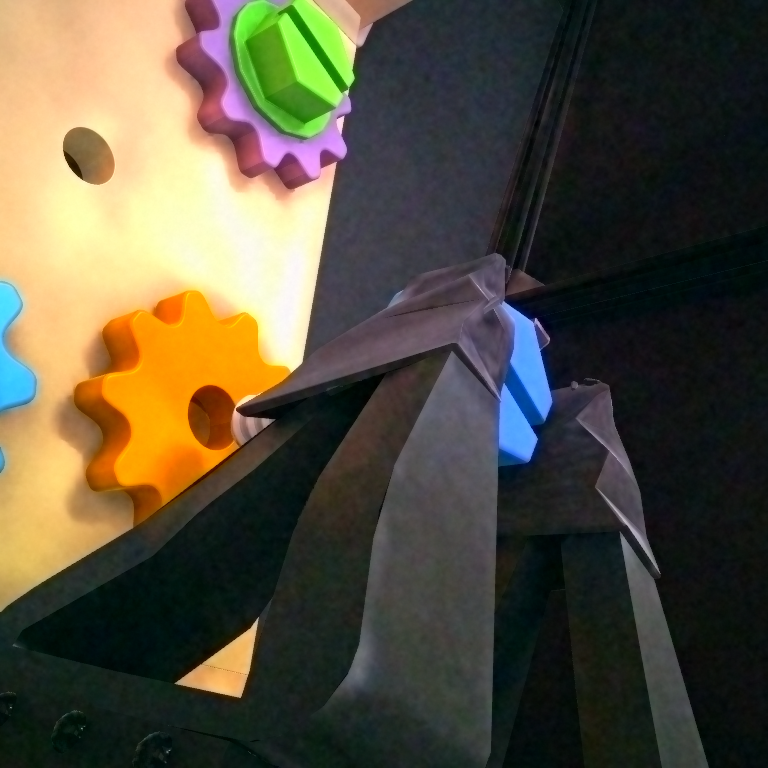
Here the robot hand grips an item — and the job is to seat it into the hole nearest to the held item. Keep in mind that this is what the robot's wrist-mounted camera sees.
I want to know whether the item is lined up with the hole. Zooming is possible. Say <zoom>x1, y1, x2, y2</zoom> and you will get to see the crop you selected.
<zoom>160, 340, 310, 490</zoom>
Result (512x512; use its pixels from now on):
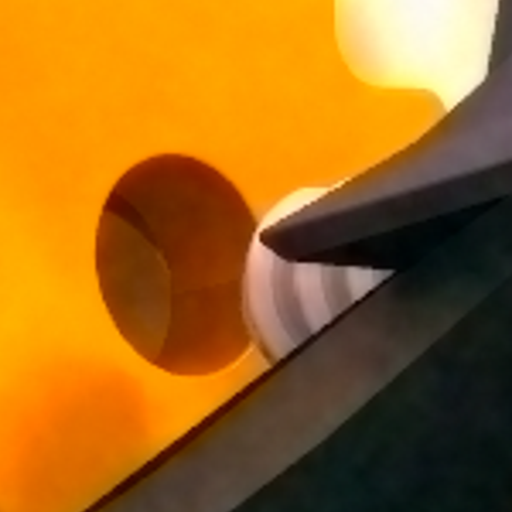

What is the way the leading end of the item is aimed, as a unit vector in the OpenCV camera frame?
[-0.77, 0.16, 0.62]

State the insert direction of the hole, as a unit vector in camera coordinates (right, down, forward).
[-0.79, 0.18, 0.59]

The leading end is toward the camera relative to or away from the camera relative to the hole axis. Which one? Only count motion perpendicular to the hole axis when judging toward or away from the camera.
toward

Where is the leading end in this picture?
[303, 283]

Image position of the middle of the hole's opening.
[185, 264]

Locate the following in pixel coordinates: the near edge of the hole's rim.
[99, 283]

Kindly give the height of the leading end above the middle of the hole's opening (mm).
12.2 mm

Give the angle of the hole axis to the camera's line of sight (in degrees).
42.3°

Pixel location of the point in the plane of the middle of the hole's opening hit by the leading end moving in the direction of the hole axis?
[161, 314]
